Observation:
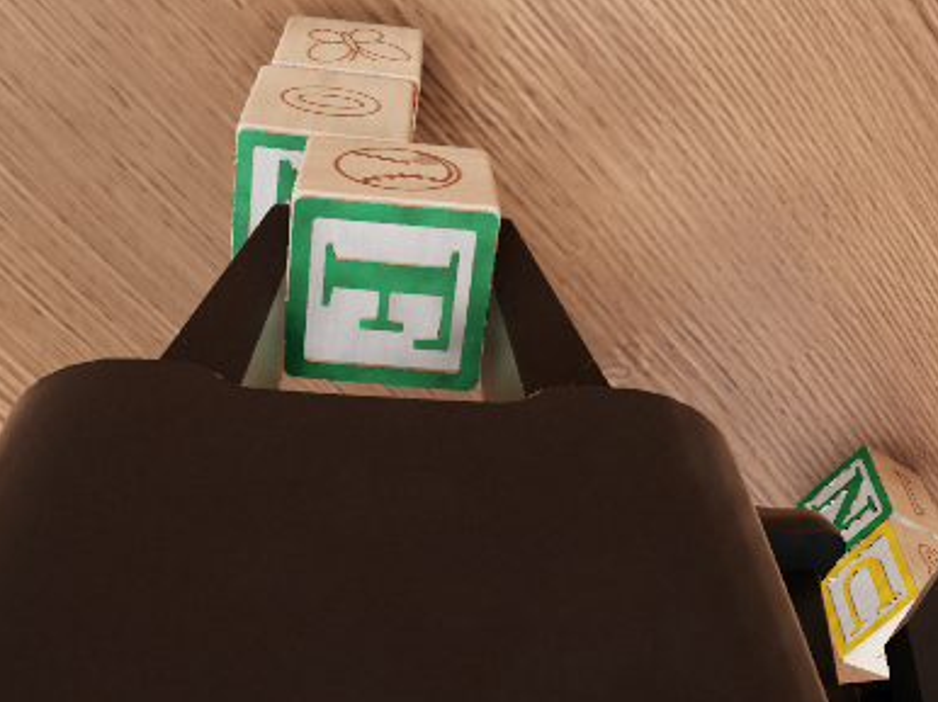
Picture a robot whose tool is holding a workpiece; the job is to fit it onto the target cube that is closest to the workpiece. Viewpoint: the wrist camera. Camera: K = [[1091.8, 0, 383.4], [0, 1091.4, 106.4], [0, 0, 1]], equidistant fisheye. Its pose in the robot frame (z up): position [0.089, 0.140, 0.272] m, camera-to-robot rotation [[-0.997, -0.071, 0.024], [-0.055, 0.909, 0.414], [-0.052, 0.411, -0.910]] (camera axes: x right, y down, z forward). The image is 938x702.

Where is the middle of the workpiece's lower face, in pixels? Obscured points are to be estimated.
(391, 222)

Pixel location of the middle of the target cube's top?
(315, 213)

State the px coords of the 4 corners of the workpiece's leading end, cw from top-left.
(310, 133), (486, 148), (467, 306), (300, 292)

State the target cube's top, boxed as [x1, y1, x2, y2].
[230, 128, 408, 291]

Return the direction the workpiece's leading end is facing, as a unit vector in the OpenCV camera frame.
[0.02, -0.27, 0.96]

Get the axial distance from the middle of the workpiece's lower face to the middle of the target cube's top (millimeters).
5 mm

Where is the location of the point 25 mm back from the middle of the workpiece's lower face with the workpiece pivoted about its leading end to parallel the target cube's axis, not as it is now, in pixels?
(383, 307)

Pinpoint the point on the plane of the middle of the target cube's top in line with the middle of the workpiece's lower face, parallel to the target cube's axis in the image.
(392, 209)

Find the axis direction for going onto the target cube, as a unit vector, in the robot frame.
[0.00, 0.00, -1.00]

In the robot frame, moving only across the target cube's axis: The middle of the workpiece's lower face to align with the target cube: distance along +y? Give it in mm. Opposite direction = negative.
2

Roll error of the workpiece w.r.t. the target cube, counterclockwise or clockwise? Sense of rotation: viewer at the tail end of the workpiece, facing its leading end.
counterclockwise

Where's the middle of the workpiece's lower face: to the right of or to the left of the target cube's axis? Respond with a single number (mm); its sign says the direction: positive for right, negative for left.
13

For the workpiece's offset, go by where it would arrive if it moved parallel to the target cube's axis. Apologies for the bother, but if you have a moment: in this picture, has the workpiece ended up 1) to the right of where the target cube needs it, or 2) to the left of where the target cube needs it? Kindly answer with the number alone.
1

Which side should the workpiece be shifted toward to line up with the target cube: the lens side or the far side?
the far side

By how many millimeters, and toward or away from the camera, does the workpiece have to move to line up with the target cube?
3 mm away from the camera.

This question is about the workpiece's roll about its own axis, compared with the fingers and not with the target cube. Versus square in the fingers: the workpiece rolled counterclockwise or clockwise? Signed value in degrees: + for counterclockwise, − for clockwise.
-1.5

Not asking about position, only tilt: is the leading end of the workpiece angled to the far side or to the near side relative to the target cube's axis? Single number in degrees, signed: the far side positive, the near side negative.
9.0

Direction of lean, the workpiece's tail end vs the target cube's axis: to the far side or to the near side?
near side
